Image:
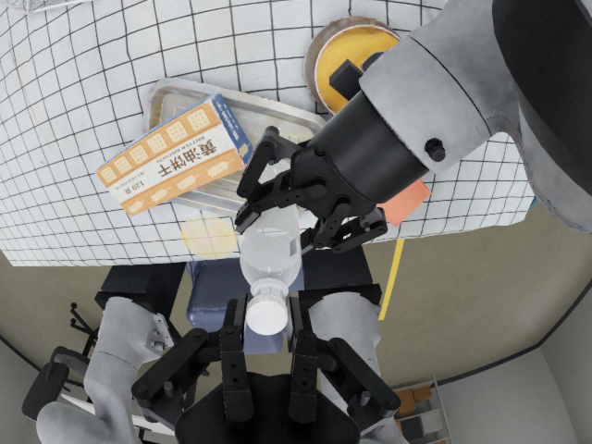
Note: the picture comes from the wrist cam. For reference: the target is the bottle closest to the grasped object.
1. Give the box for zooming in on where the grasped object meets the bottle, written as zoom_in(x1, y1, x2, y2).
zoom_in(200, 250, 300, 350)
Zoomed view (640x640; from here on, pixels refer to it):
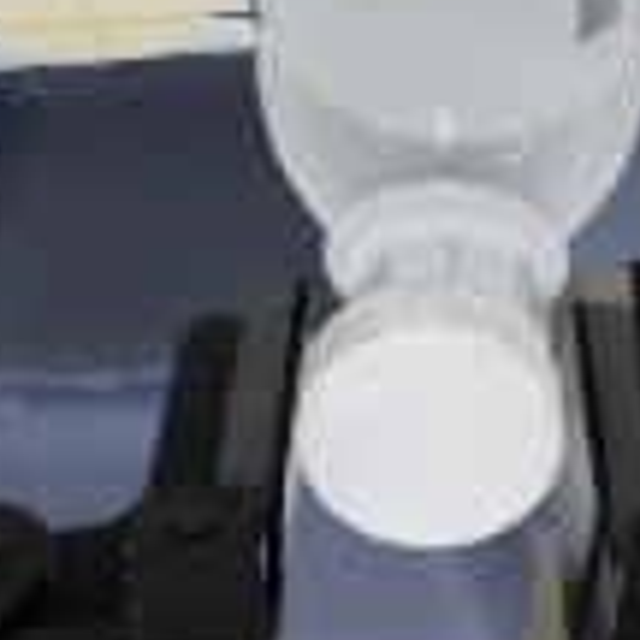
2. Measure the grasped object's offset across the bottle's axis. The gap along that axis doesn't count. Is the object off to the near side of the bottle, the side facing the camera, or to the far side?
near
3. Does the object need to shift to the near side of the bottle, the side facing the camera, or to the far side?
far
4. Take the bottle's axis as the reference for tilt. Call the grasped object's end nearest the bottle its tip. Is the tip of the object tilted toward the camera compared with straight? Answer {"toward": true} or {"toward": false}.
{"toward": false}
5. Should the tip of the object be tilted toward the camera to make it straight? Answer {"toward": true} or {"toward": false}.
{"toward": true}
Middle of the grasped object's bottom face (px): (430, 389)
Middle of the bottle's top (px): (450, 342)
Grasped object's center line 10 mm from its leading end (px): (429, 436)
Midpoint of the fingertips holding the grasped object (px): (432, 387)
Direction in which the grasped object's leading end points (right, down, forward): [-0.09, -0.24, 0.97]
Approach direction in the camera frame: [-0.04, -0.60, 0.80]
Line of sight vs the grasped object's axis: 32°
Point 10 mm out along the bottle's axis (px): (449, 410)
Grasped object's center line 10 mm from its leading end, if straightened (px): (427, 462)
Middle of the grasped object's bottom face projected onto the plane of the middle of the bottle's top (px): (432, 307)
